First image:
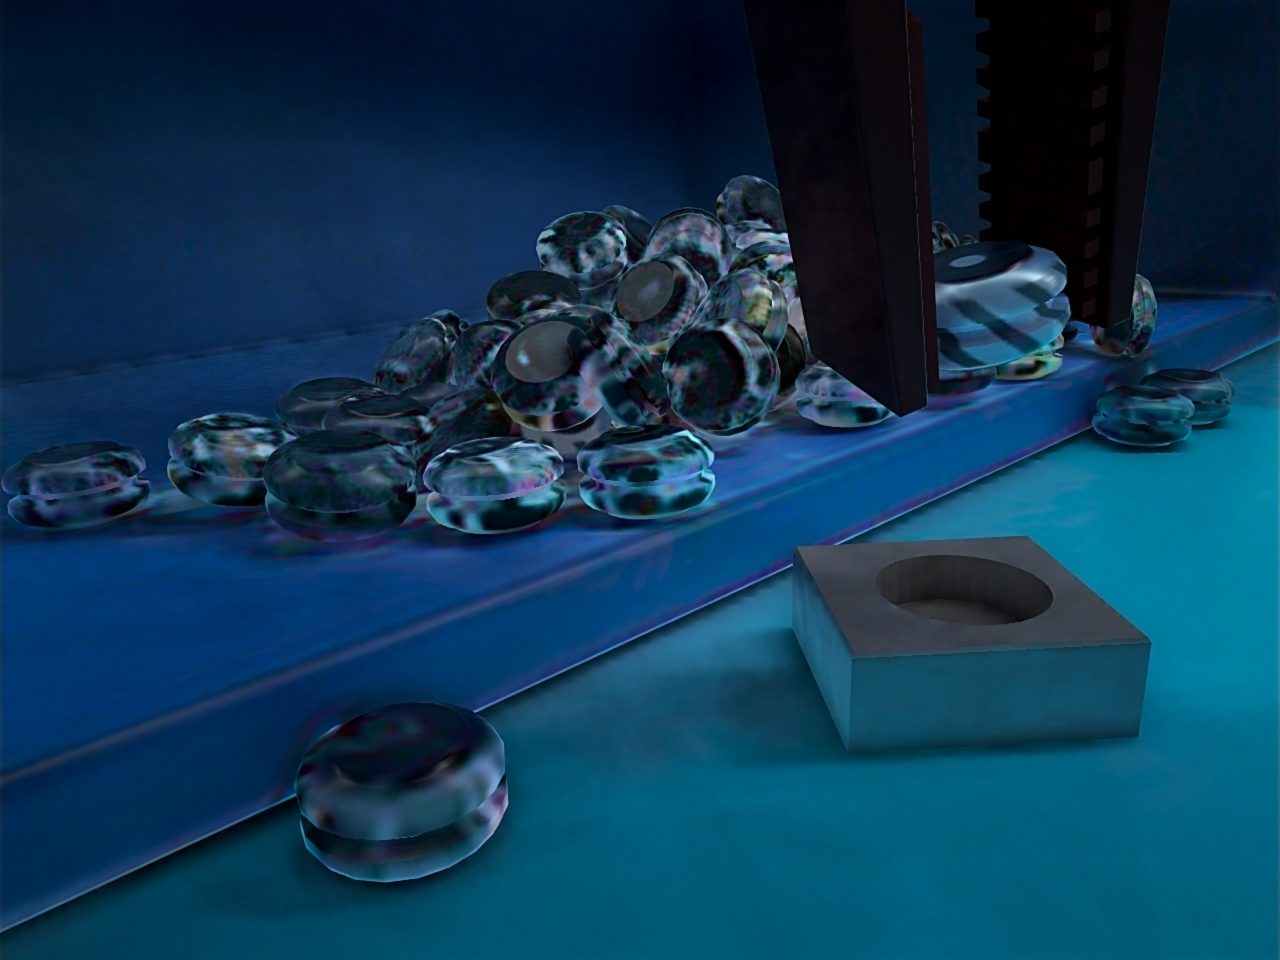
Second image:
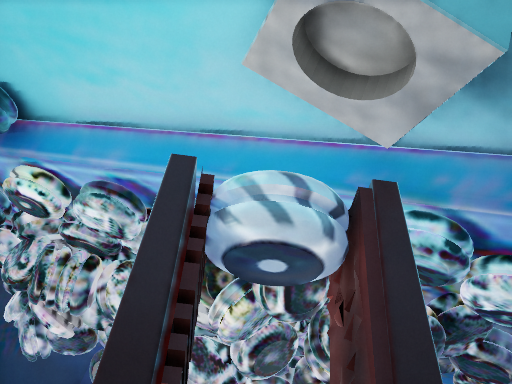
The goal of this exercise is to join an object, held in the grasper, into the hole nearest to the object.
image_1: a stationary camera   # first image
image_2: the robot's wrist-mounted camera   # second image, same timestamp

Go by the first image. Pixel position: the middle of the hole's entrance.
(961, 587)

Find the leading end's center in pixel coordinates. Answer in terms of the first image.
(979, 348)

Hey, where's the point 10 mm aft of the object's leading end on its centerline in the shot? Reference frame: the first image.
(969, 275)

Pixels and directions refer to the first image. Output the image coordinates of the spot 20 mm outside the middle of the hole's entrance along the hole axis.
(972, 447)

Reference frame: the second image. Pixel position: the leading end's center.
(278, 198)

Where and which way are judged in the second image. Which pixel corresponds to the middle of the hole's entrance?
(352, 54)

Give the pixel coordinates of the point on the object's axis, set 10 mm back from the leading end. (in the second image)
(273, 254)

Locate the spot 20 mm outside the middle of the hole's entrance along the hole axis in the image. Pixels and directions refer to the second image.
(319, 135)

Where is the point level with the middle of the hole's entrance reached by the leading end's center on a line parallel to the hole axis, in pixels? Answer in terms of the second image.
(334, 62)

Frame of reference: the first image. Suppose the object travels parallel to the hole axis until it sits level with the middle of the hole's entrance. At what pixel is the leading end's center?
(962, 575)

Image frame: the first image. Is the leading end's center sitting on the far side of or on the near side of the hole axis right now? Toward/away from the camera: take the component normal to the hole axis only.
Far side

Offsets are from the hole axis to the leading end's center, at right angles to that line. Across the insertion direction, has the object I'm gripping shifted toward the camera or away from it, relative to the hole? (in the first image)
It has shifted away from the camera.

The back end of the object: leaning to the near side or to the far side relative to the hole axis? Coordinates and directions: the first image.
Near side

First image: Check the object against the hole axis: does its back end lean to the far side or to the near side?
Near side

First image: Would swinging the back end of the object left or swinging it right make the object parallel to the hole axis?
Right

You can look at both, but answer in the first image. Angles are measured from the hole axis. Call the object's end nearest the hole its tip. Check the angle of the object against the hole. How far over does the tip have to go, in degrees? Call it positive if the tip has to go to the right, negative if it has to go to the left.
-11°

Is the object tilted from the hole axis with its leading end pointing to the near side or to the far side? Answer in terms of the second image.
Far side

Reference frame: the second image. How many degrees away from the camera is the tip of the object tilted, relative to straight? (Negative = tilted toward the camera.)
3°

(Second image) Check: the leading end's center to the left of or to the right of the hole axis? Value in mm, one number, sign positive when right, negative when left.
-2.4

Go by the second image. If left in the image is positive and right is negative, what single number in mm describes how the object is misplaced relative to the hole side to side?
+2.4 mm
